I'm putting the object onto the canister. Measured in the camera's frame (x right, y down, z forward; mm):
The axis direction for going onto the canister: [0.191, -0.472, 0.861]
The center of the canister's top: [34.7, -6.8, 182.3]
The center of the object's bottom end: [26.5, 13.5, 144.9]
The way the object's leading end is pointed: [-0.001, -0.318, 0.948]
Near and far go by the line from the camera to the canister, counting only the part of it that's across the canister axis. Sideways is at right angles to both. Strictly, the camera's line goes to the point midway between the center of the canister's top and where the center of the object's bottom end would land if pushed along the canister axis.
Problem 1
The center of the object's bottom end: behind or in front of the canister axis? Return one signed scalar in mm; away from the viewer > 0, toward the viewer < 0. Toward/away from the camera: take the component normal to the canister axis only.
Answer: -0.3
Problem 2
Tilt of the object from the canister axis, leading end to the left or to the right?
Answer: left
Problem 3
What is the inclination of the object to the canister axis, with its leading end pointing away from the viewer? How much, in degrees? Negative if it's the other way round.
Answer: 10
